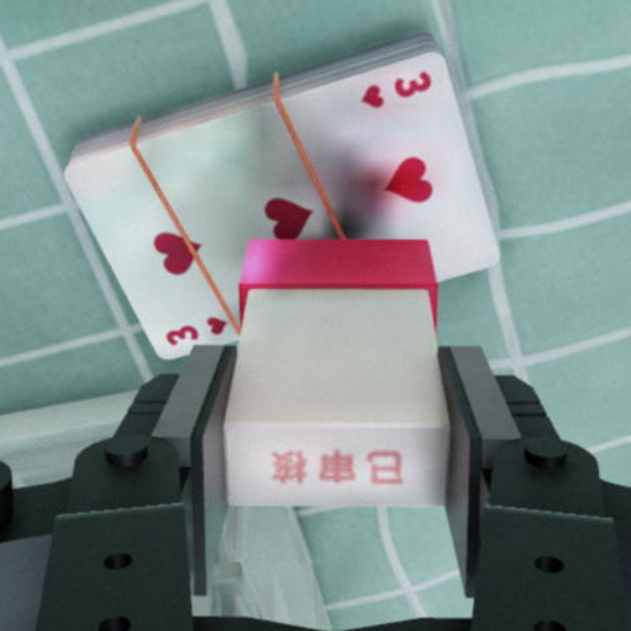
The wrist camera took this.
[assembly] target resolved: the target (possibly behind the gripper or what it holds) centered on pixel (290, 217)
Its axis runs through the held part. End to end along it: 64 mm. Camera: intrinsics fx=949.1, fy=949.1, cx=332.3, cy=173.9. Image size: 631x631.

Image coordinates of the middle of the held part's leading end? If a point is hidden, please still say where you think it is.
x=338, y=276

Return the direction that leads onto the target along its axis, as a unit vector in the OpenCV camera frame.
[-0.06, -0.47, 0.88]

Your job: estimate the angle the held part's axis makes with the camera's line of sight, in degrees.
26

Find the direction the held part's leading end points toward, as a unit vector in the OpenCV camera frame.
[0.01, -0.34, 0.94]

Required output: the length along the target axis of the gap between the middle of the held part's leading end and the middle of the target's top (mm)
14.7

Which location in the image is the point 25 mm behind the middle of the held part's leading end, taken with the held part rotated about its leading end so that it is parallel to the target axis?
x=346, y=351

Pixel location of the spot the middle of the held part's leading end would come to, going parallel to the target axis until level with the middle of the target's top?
x=334, y=239

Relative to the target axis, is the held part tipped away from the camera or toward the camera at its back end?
Toward

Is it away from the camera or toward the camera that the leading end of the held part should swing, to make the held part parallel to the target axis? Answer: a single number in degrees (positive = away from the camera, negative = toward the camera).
-8

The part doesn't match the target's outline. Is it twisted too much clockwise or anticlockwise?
clockwise

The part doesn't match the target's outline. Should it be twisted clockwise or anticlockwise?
anticlockwise

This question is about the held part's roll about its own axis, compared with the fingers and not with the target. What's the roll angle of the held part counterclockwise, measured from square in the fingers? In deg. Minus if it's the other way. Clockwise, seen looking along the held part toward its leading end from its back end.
0

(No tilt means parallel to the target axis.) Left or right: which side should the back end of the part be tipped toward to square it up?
Right

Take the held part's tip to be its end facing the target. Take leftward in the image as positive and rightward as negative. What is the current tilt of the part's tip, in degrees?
-3°

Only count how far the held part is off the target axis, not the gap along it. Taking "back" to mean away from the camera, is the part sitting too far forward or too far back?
too far back

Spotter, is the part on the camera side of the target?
No

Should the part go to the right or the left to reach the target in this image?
The left

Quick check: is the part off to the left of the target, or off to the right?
It's off to the right.
